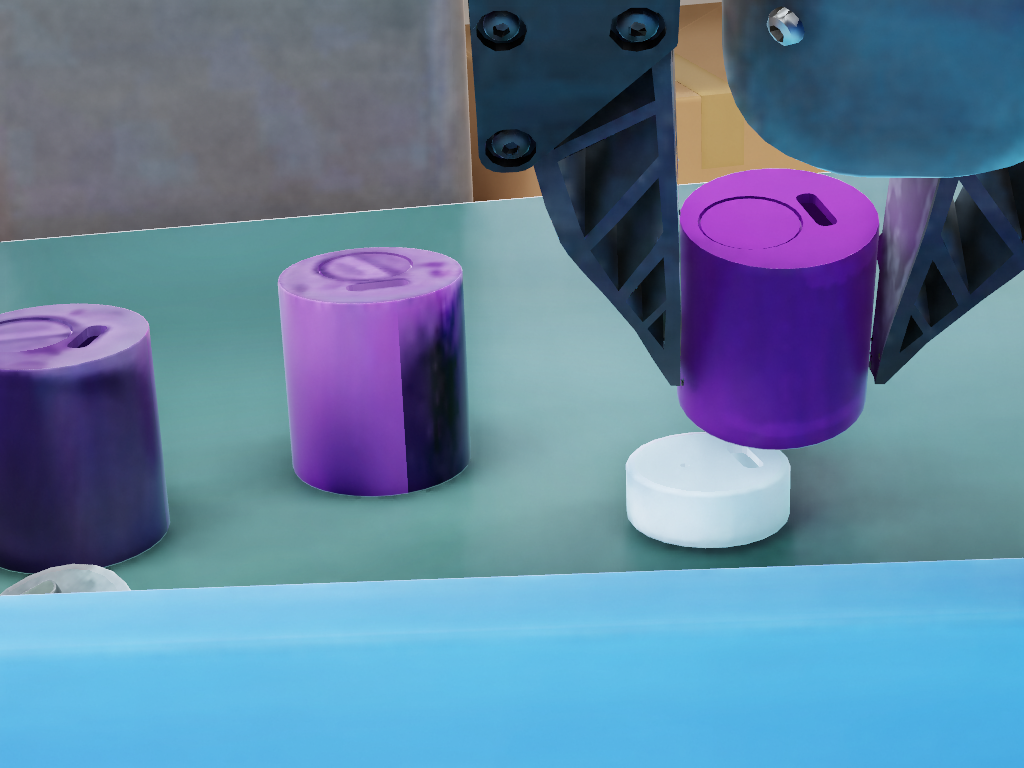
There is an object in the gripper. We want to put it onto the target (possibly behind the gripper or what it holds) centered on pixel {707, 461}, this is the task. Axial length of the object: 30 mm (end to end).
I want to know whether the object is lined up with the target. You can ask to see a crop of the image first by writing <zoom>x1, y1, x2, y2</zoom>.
<zoom>480, 80, 950, 550</zoom>
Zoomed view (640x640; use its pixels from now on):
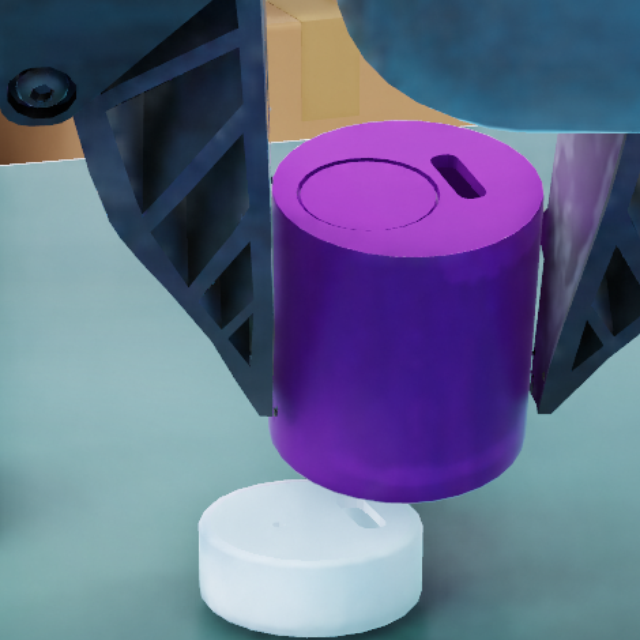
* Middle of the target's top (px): [309, 519]
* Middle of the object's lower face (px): [396, 427]
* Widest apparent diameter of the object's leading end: 256 px
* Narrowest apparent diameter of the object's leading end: 147 px
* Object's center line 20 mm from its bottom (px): [403, 270]
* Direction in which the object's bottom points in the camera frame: [0.04, 0.82, 0.58]
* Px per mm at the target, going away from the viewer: 3.8
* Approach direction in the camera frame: [0.04, 0.93, 0.36]
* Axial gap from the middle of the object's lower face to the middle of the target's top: 4.2 mm
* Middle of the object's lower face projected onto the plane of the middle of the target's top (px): [395, 464]
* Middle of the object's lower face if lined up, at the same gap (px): [309, 482]
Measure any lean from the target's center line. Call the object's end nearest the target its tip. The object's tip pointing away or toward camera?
away
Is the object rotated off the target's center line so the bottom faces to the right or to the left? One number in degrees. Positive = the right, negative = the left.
-1
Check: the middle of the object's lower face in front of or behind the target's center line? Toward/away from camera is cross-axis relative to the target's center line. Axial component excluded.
Behind
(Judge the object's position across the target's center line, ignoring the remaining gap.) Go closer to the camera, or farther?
Closer.
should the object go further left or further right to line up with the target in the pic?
further left
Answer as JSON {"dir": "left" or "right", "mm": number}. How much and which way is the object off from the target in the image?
{"dir": "right", "mm": 9.0}
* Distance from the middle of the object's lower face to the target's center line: 17.8 mm
